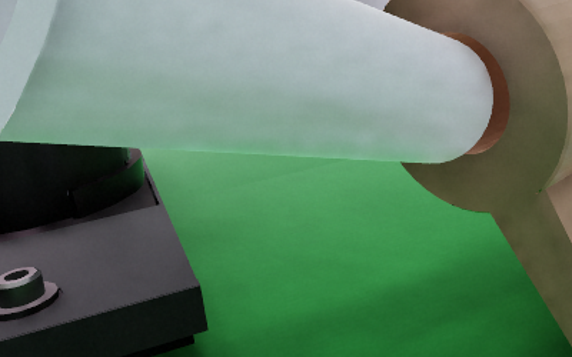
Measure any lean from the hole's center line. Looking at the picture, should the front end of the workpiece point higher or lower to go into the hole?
higher

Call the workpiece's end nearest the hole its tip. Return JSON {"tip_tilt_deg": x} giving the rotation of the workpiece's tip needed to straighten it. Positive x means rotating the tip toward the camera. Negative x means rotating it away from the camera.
{"tip_tilt_deg": 20}
